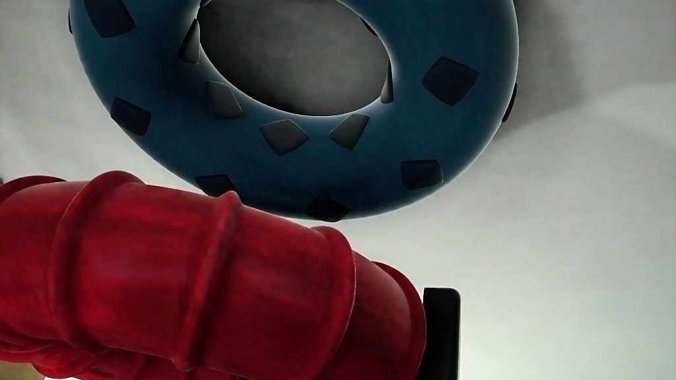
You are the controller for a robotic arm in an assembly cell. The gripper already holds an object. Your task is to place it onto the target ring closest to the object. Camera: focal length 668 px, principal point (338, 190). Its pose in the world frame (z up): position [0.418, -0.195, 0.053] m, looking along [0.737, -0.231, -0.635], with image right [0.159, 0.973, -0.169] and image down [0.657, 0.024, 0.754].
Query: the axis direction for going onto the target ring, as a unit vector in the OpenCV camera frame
[0.17, -0.75, 0.63]
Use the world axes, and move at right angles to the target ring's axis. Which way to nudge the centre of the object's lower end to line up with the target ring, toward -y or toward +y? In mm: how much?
+y, 13 mm
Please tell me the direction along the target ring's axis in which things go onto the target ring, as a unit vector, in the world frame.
[0.00, 0.00, -1.00]
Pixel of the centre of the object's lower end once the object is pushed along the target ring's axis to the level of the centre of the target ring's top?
(245, 174)
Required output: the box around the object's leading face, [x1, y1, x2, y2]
[21, 162, 405, 318]
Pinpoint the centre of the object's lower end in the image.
(216, 258)
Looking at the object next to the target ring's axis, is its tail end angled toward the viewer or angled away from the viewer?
Away
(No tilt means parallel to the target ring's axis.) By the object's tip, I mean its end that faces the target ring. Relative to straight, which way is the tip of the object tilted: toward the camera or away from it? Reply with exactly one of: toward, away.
toward
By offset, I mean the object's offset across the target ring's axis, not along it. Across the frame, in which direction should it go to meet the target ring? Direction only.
right
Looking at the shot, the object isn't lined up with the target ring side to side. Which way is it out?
Left
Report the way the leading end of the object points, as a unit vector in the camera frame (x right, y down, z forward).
[0.19, -0.89, 0.43]
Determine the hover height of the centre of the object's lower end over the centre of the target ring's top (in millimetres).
24 mm
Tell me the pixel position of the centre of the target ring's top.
(274, 103)
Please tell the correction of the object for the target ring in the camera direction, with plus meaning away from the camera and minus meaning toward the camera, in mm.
-26 mm
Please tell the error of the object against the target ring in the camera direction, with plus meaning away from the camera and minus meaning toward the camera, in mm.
+26 mm
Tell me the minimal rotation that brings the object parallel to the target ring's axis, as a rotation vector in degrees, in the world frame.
[-4, -14, 0]
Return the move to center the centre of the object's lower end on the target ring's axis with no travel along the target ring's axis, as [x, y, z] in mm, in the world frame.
[-22.2, 12.6, 0.0]
